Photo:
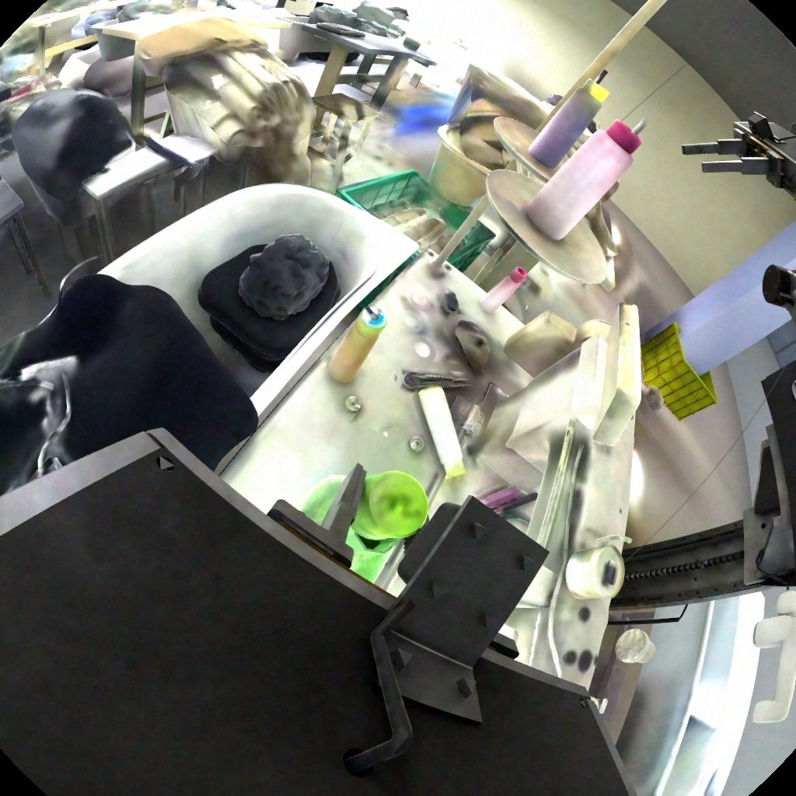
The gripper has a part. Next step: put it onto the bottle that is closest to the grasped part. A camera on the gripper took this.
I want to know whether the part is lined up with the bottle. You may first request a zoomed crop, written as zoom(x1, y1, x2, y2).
zoom(290, 420, 460, 590)
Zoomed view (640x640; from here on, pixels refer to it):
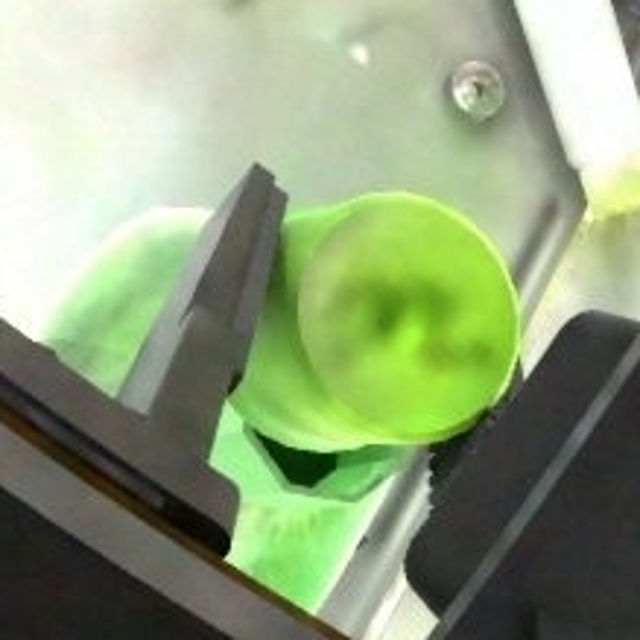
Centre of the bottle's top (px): (333, 411)
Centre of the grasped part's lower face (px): (317, 329)
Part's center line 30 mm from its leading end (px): (397, 300)
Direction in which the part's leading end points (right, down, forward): [-0.40, 0.39, 0.83]
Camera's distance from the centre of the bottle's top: 22.3 cm
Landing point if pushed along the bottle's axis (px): (285, 343)
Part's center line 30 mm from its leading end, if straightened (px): (399, 295)
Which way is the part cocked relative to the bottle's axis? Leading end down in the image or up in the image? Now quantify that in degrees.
Up, 1 degree
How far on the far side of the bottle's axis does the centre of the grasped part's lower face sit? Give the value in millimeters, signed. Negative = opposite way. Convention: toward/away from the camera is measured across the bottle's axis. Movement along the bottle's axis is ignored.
-3.9
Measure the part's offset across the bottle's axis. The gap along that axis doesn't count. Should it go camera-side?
No.
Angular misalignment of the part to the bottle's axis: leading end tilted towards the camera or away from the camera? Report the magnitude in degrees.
Away, 1 degree
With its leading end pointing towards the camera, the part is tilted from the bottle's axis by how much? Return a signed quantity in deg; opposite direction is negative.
-1
